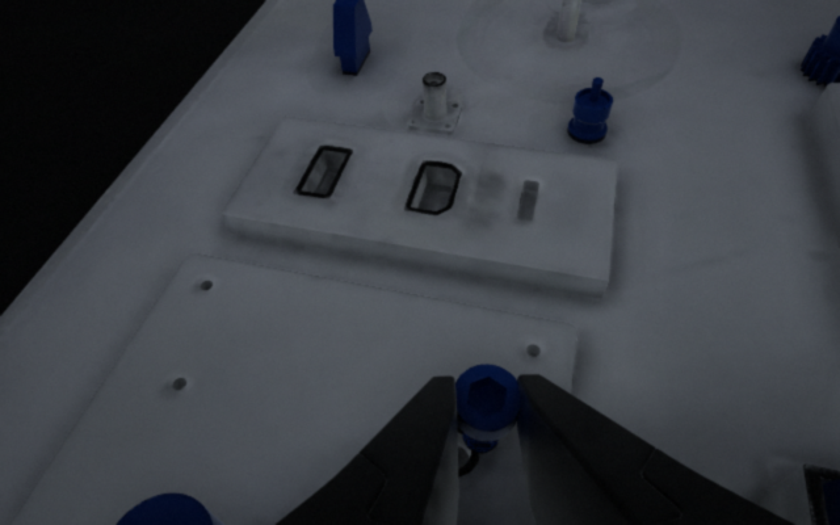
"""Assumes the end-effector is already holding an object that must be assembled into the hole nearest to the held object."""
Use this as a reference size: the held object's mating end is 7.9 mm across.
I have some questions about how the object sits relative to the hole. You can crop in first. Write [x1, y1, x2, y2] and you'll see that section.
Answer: [410, 300, 600, 490]
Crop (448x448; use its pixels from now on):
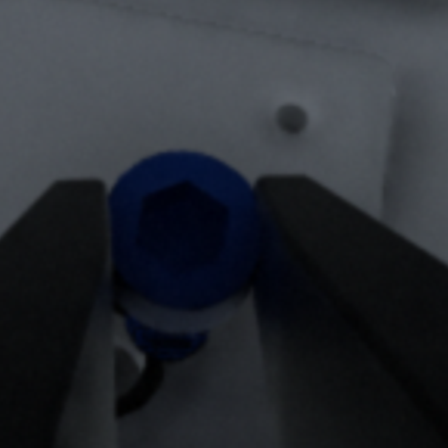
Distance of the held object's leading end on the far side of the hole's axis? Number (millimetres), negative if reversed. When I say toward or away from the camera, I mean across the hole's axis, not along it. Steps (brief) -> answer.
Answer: Bottom at (167, 319), hole at (95, 353)
Gap along the axis ≈ 2.5 mm
Pushed straight in, it lands at (166, 329)
Its miss has a component of 28.4 px to the far side
Scale that way ≈ 10.42 px/mm
Offset = 28.4 / 10.42 = 2.7 mm
So: 2.7
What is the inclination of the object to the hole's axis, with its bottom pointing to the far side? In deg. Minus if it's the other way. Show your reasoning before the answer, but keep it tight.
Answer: Bottom at (167, 319)
20 mm back along its center line: (178, 256)
If it were straight, that would be at (176, 222)
The difference has a component of 32.6 px to the near side
At about 11.52 px/mm, that's 32.6 / 11.52 = 2.8 mm
Its top leans asin(2.8 / 20) = 8° that way, so its bottom points to the far side
So: 8
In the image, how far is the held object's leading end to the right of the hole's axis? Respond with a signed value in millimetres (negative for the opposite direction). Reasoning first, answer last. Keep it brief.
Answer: Bottom at (167, 319), hole at (95, 353)
Gap along the axis ≈ 2.5 mm
Pushed straight in, it lands at (166, 329)
Its miss has a component of 69.7 px right
Scale that way ≈ 10.66 px/mm
Offset = 69.7 / 10.66 = 6.5 mm
So: 6.5
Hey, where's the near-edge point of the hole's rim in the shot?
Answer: (92, 403)
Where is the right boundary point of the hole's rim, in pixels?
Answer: (145, 356)
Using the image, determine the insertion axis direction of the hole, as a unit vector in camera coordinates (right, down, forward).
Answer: [0.04, 0.63, 0.78]
